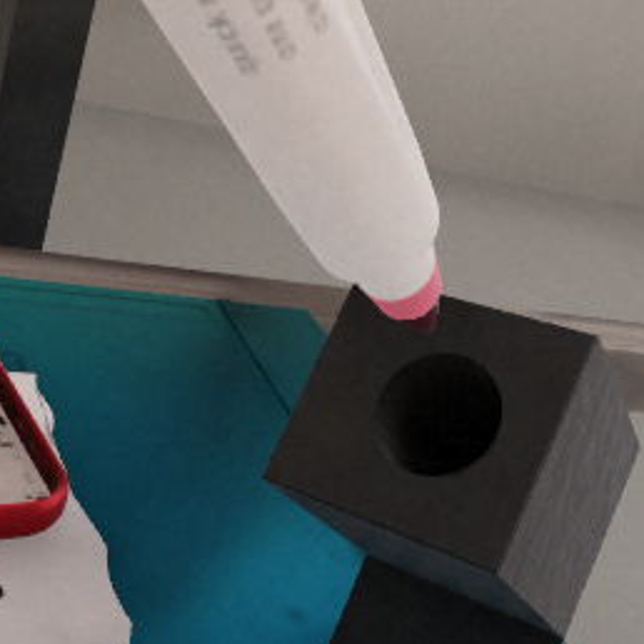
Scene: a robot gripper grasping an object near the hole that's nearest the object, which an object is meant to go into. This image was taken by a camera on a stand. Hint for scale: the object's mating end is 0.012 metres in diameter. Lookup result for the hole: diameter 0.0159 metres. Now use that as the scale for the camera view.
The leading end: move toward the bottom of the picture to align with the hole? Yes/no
yes
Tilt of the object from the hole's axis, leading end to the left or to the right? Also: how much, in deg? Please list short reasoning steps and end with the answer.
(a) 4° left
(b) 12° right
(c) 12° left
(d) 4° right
Leading end at (426, 325)
30 mm back along its center line: (347, 174)
If it were straight, that would be at (322, 174)
The difference has a component of 24.9 px to the right
At about 11.86 px/mm, that's 24.9 / 11.86 = 2.1 mm
Its tail end leans asin(2.1 / 30) = 4° that way, so its leading end points to the left
Answer: a
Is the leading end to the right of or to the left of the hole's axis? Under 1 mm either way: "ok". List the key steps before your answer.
Leading end at (426, 325), hole at (436, 413)
Gap along the axis ≈ 20.5 mm
Pushed straight in, it lands at (475, 395)
Its miss has a component of 39.8 px to the right
Scale that way ≈ 8.19 px/mm
Offset = 39.8 / 8.19 = 4.9 mm
Answer: right
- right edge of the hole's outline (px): (502, 402)
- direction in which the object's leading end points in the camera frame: [0.36, 0.38, 0.85]
